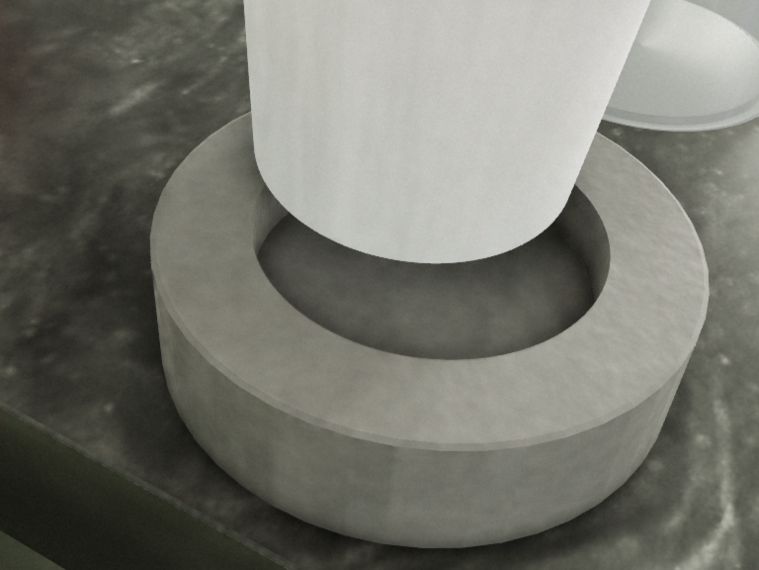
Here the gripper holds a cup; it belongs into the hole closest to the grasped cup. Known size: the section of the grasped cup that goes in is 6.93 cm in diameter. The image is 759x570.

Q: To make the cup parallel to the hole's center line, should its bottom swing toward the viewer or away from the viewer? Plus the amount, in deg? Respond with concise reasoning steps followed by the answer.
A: If it were straight, the cup would be seen about 55° from end-on
It's seen about 51° from end-on
Its tail end leans 55 - 51 = 4° toward the viewer, so its bottom points away from the viewer
Answer: Toward, 4°
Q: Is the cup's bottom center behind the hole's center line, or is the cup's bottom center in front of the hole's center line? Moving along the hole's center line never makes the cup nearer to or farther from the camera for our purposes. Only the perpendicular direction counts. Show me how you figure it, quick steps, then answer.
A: Bottom at (414, 151), hole at (431, 227)
Gap along the axis ≈ 3.9 mm
Pushed straight in, it lands at (412, 166)
Its miss has a component of 58.3 px away from the viewer
Scale that way ≈ 2.97 px/mm
Offset = 58.3 / 2.97 = 19.6 mm
Answer: Behind
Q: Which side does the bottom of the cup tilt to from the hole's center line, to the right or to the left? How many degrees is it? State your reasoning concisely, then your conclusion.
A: Bottom at (414, 151)
30 mm back along its center line: (434, 29)
If it were straight, that would be at (428, 23)
The difference has a component of 6.2 px to the right
At about 5.23 px/mm, that's 6.2 / 5.23 = 1.2 mm
Its tail end leans asin(1.2 / 30) = 2° that way, so its bottom points to the left
Answer: Left, 2°
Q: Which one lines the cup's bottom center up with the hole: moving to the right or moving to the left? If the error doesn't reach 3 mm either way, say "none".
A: Right
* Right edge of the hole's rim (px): (610, 249)
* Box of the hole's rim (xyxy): [251, 125, 610, 359]
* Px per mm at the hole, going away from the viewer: 3.2
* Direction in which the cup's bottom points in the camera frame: [-0.10, 0.68, 0.72]
